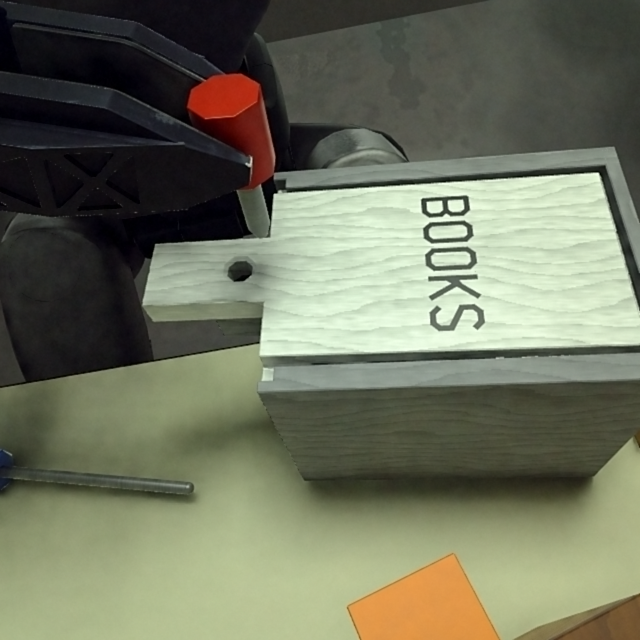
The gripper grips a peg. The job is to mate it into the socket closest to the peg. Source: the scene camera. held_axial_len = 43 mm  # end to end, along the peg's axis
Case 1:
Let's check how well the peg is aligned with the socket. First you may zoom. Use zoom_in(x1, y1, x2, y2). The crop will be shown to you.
zoom_in(190, 160, 350, 320)
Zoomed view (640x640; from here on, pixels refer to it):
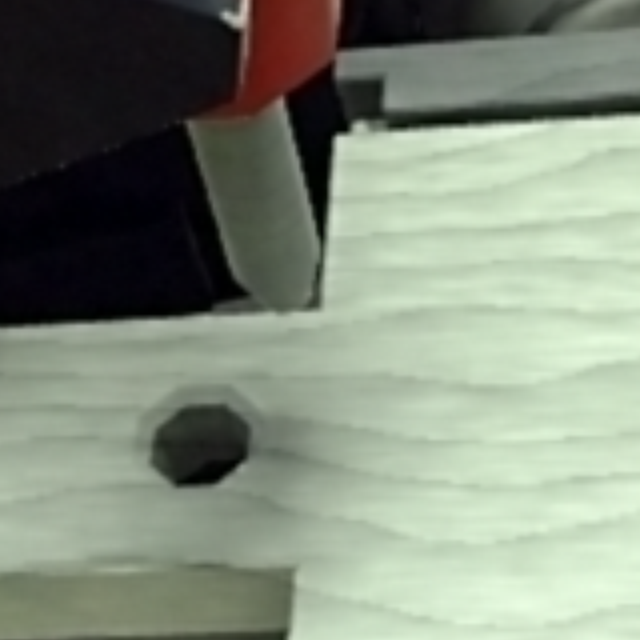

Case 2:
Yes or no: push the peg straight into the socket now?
No. Tilt the peg's tail end 2° left and 3° toward the camera, pivoting on its leading end. Shift the peg 9 mm left. Then guide it straight in.

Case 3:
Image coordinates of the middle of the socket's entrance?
(197, 436)

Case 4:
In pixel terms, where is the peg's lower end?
(286, 299)

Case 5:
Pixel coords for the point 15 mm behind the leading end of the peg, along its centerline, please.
(241, 135)

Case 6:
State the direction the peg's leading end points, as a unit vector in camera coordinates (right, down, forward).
[0.11, 0.56, 0.82]

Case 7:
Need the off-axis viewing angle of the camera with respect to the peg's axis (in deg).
44°

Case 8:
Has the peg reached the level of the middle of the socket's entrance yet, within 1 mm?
No

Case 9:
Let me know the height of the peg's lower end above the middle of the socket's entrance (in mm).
11 mm

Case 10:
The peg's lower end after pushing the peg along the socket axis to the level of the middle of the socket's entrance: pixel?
(318, 394)

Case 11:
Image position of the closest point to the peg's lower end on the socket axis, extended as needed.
(158, 343)
